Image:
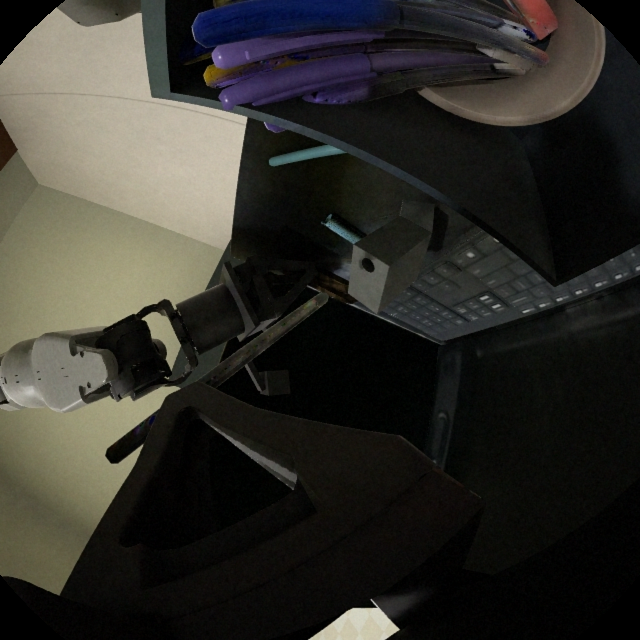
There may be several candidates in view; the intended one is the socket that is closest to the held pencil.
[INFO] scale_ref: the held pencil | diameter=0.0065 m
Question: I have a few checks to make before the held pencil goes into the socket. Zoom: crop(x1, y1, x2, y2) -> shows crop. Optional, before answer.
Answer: crop(280, 220, 420, 360)
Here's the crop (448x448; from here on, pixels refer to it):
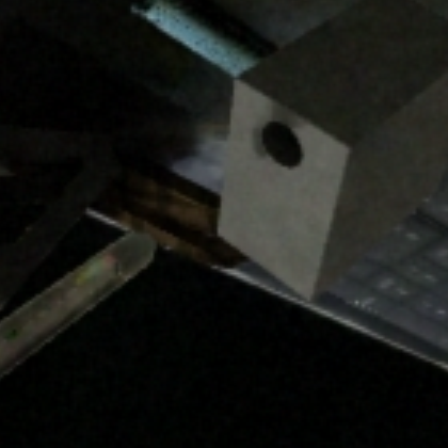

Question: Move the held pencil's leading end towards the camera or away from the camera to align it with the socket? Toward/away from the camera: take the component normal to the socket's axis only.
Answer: Towards

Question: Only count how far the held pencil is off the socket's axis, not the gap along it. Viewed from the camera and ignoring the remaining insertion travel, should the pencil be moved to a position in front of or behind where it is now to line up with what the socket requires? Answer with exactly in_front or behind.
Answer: in_front

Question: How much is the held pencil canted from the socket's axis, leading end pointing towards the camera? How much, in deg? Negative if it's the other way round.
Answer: -23

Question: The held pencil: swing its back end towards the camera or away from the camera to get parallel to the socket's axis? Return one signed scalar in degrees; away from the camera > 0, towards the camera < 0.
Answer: 23

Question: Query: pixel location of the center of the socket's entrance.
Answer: (282, 144)

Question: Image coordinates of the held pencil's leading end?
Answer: (144, 244)

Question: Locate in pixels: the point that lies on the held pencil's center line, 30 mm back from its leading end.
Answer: (47, 314)

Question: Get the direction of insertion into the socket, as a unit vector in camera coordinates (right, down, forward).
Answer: [0.71, -0.56, 0.43]

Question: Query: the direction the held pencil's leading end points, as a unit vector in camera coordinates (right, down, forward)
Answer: [0.52, -0.43, 0.74]

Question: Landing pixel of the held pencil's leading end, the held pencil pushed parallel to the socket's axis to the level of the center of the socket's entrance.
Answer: (269, 152)
